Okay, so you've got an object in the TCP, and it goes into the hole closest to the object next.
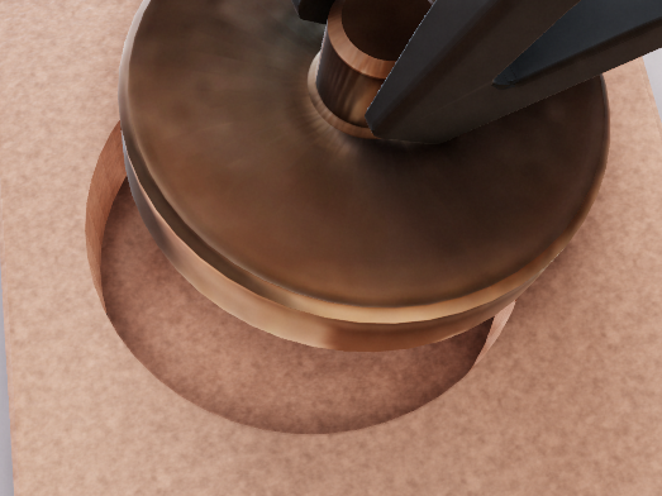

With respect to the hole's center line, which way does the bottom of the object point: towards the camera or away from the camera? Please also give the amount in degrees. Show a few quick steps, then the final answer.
Bottom at x=350, y=140
20 mm back along its center line: x=377, y=58
If it were straight, that would be at x=368, y=62
The difference has a component of 5.9 px away from the camera
At about 6.58 px/mm, that's 5.9 / 6.58 = 0.9 mm
Its tail end leans asin(0.9 / 20) = 3° that way, so its bottom points towards the camera
Answer: 3 degrees towards

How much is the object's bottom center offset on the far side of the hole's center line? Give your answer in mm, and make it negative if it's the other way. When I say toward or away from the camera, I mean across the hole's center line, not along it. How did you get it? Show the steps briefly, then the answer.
Bottom at x=350, y=140, hole at x=305, y=217
Gap along the axis ≈ 7.9 mm
Pushed straight in, it lands at x=345, y=165
Its miss has a component of 57.9 px away from the camera
Scale that way ≈ 5.7 px/mm
Offset = 57.9 / 5.7 = 10.2 mm
Answer: 10.2

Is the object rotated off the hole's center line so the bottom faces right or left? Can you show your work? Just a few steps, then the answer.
Bottom at x=350, y=140
20 mm back along its center line: x=377, y=58
If it were straight, that would be at x=368, y=62
The difference has a component of 8.1 px right
At about 7.63 px/mm, that's 8.1 / 7.63 = 1.1 mm
Its tail end leans asin(1.1 / 20) = 3° that way, so its bottom points left
Answer: Left

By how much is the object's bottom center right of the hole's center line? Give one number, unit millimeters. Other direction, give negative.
4.6
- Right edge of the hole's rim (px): x=527, y=256
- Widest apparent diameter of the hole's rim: 443 px
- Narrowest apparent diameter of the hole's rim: 404 px
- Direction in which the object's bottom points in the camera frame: [-0.05, 0.31, 0.95]
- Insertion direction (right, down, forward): [0.01, 0.28, 0.96]
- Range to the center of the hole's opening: 14.8 cm
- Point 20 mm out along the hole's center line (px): x=315, y=154
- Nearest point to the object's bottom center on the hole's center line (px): x=309, y=194
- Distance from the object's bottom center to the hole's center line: 11.2 mm
